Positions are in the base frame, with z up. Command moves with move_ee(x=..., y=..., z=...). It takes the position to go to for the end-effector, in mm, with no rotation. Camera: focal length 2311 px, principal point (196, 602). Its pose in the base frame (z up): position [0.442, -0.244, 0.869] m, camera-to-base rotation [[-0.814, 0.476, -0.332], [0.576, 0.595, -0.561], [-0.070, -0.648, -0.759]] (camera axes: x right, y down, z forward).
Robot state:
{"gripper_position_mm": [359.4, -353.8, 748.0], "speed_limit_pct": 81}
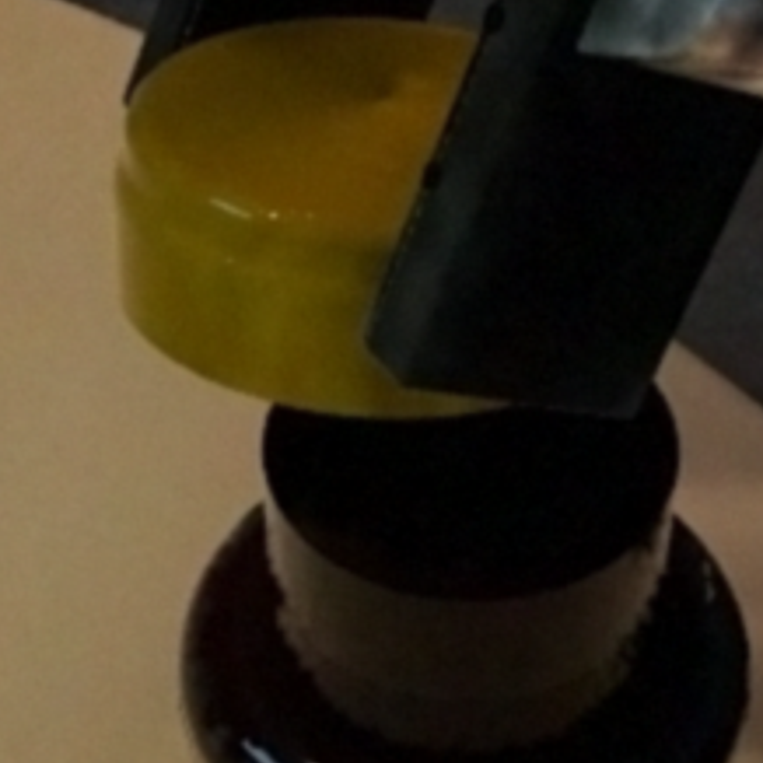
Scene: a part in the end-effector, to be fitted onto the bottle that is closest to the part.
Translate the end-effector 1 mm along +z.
move_ee(x=359.4, y=-353.8, z=749.0)
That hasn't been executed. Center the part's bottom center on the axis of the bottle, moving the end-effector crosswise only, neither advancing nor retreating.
move_ee(x=359.2, y=-341.1, z=748.0)
